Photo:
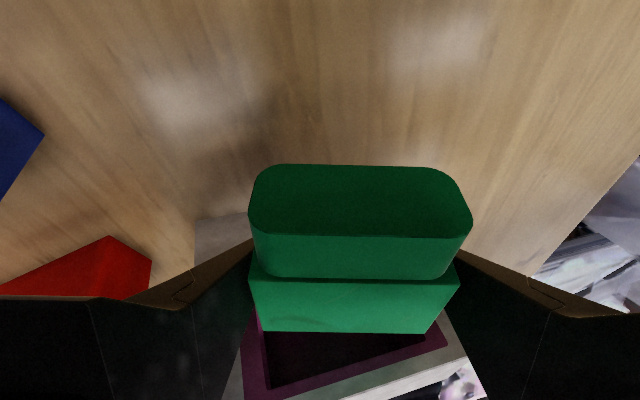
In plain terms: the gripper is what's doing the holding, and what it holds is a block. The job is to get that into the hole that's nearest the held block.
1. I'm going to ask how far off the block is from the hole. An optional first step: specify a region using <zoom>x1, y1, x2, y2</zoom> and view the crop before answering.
<zoom>120, 60, 460, 400</zoom>
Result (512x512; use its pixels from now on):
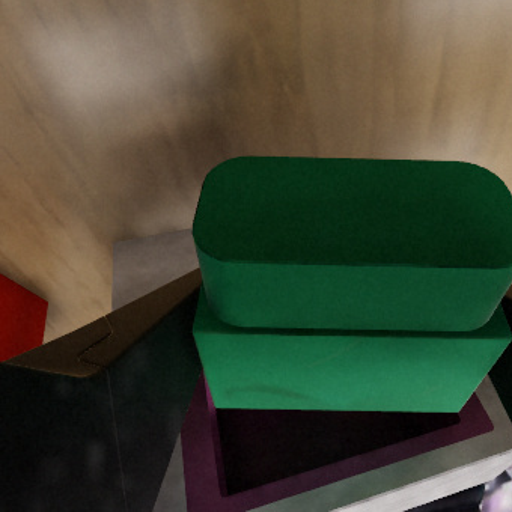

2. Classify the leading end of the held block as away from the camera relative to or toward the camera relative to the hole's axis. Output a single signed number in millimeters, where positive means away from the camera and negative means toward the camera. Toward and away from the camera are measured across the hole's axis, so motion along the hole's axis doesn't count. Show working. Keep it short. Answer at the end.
Leading end at (334, 353), hole at (327, 393)
Gap along the axis ≈ 10.5 mm
Pushed straight in, it lands at (331, 369)
Its miss has a component of 23.9 px away from the camera
Scale that way ≈ 3.34 px/mm
Offset = 23.9 / 3.34 = 7.2 mm
So: 7.2

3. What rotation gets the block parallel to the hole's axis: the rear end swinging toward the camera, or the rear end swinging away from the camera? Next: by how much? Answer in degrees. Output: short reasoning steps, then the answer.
If it were straight, the block would be seen about 27° from end-on
It's seen about 27° from end-on
Its rear end leans 27 - 27 = 0°
So: 0°

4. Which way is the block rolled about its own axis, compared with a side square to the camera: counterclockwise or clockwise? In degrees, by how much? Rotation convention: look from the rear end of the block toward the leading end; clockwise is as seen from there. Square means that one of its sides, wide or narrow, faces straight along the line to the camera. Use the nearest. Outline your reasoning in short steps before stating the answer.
Across its leading end, its midline runs from (222, 350) to (446, 355)
Square to the camera, that would run from (227, 331) to (449, 376)
So it's rolled about 11° counterclockwise
So: 11° counterclockwise

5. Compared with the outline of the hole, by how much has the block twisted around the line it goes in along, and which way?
Clockwise, 16°.

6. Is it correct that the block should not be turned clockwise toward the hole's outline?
Yes

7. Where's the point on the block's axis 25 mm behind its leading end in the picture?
(342, 303)

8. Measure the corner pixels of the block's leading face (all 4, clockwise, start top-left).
(229, 302), (435, 307), (460, 413), (213, 408)

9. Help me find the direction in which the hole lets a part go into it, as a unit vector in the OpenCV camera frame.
[-0.03, 0.70, 0.71]

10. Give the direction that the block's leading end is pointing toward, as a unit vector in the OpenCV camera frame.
[-0.02, 0.71, 0.71]
